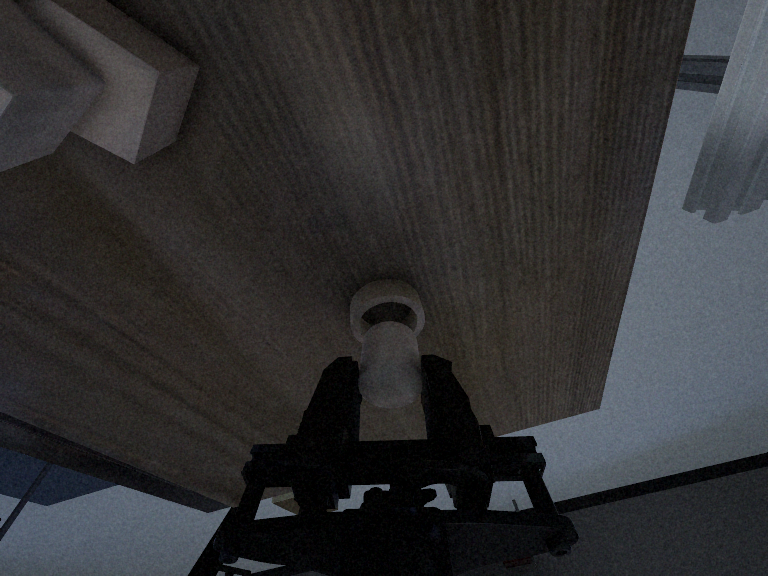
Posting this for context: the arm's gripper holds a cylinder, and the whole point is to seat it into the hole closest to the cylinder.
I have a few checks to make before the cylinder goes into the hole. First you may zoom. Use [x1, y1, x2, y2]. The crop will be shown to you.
[310, 240, 470, 400]
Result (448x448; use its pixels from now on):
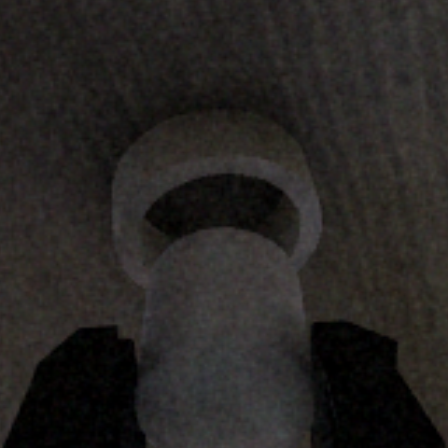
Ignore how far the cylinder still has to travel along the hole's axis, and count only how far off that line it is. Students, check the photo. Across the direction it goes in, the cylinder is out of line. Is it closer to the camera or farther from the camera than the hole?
Farther
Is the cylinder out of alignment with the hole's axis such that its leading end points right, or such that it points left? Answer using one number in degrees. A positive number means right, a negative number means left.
+5
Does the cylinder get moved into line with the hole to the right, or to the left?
right
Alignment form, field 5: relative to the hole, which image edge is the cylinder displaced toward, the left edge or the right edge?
Left edge
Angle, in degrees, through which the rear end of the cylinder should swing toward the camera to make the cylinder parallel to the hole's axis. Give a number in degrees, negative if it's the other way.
-13
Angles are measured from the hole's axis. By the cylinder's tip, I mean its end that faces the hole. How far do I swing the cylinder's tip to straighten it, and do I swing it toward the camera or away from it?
13°, toward the camera
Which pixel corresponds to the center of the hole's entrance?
(219, 237)
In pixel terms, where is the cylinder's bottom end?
(223, 291)
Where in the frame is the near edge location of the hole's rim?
(209, 176)
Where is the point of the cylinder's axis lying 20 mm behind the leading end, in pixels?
(224, 364)
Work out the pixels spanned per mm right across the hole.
5.1
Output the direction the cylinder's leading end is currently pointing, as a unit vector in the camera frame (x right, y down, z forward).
[0.01, -0.45, 0.89]
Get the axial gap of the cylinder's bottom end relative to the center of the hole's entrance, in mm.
10
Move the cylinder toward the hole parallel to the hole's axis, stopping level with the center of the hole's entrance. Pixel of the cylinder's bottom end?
(217, 253)
